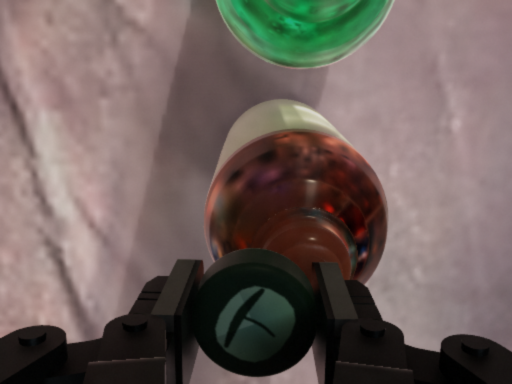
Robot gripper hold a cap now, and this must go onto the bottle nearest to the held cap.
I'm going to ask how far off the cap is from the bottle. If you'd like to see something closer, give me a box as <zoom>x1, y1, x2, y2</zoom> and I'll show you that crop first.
<zoom>130, 134, 380, 384</zoom>
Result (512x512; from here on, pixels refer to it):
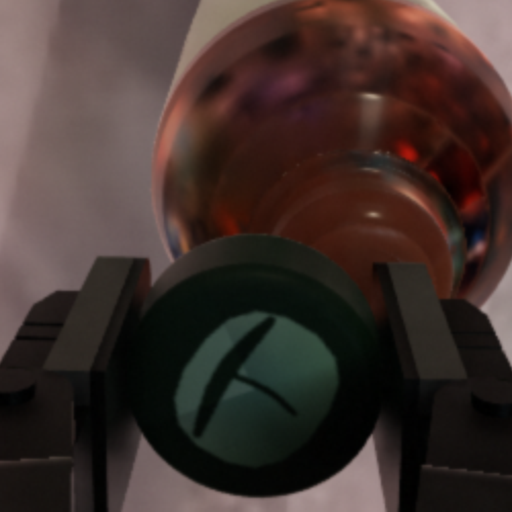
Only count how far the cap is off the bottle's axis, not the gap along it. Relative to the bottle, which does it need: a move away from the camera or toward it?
toward
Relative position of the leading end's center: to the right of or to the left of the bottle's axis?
left
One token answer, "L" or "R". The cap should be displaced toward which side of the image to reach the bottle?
R
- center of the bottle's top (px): (363, 295)
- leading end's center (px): (259, 339)
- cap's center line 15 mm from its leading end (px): (257, 390)
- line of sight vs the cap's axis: 23 deg
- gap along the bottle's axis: 7.2 mm
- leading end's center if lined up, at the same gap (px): (367, 318)
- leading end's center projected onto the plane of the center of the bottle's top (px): (259, 315)
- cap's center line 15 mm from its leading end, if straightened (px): (258, 397)
